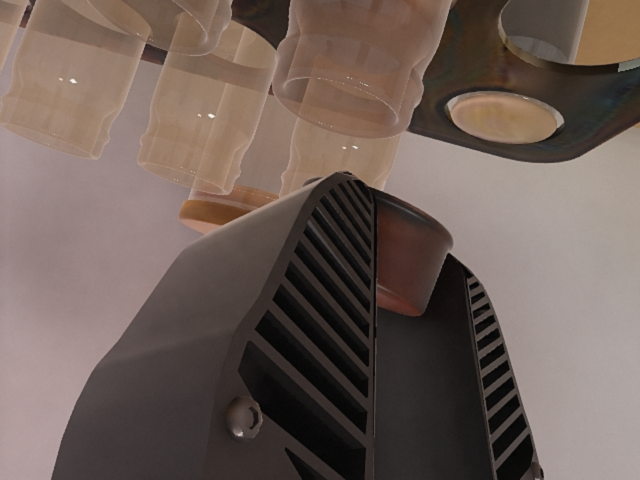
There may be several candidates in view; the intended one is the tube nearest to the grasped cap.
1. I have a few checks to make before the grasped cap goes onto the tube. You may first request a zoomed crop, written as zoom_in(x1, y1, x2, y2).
zoom_in(220, 40, 590, 410)
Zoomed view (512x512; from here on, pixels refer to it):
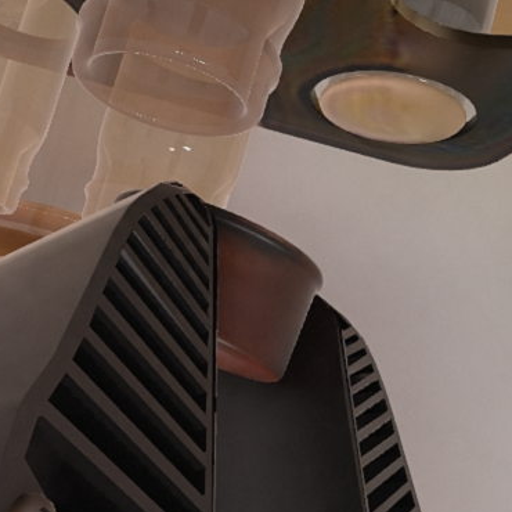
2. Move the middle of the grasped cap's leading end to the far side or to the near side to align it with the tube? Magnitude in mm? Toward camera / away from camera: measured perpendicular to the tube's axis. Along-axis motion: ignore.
7 mm to the near side
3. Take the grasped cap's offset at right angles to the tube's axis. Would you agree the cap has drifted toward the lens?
No
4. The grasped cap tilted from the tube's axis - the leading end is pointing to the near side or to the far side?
far side
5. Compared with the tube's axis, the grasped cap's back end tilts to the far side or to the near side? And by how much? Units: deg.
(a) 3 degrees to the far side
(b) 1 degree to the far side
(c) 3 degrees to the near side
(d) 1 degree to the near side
c
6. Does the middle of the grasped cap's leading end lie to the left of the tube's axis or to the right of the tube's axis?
right
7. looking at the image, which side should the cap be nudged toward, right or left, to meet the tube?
left
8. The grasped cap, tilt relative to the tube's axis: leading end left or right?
right
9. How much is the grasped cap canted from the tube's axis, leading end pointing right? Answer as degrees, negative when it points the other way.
7
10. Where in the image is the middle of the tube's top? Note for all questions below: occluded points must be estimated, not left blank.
(164, 98)
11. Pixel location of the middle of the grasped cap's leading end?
(216, 242)
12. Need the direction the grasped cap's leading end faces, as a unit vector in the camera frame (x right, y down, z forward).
[0.40, -0.90, 0.17]
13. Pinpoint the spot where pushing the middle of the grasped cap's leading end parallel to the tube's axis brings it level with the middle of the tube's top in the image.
(245, 141)
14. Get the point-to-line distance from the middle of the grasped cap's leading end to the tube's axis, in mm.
14
